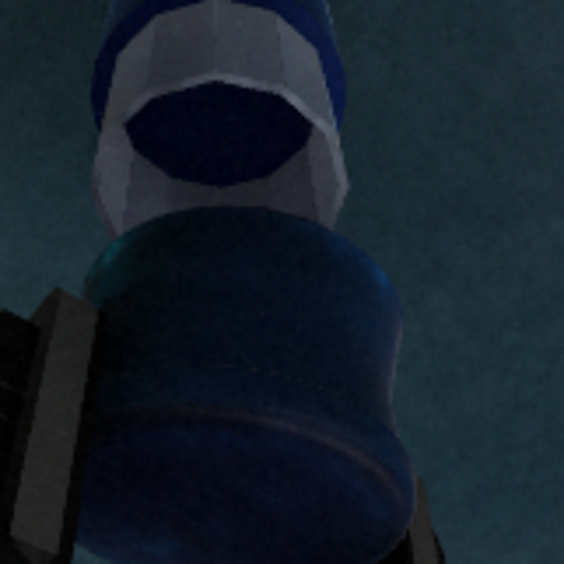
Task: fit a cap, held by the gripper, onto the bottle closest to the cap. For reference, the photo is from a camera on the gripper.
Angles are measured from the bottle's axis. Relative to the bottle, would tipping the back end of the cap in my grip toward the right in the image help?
Yes
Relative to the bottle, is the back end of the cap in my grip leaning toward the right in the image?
No
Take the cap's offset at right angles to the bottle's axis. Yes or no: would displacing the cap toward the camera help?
Yes
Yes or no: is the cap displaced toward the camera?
No
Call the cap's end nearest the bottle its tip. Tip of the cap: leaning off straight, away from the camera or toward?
Toward
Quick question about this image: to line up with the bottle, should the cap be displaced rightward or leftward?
It should be displaced leftward.
